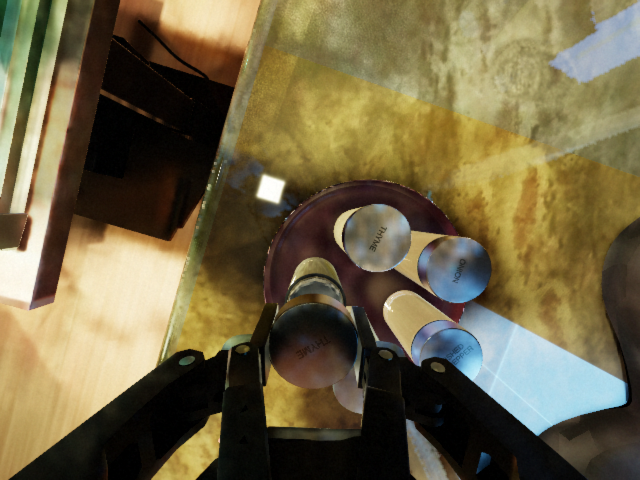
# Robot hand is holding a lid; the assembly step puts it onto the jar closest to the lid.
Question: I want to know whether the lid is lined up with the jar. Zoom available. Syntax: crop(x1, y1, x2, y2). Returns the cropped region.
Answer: crop(230, 220, 400, 390)
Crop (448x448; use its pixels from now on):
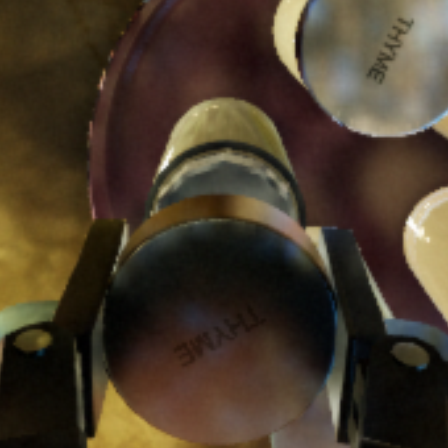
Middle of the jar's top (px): [225, 236]
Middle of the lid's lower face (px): [220, 300]
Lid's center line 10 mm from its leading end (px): [219, 325]
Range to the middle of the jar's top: 17.5 cm
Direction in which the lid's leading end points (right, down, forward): [0.00, -0.10, 0.99]
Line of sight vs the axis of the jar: 20.0 degrees
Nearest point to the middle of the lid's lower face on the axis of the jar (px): [225, 300]
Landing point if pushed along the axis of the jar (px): [221, 235]
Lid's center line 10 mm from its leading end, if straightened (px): [220, 325]
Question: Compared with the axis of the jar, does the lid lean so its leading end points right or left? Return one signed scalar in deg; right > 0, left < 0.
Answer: 1.0
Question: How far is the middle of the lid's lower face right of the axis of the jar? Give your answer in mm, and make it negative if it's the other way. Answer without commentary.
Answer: -1.0
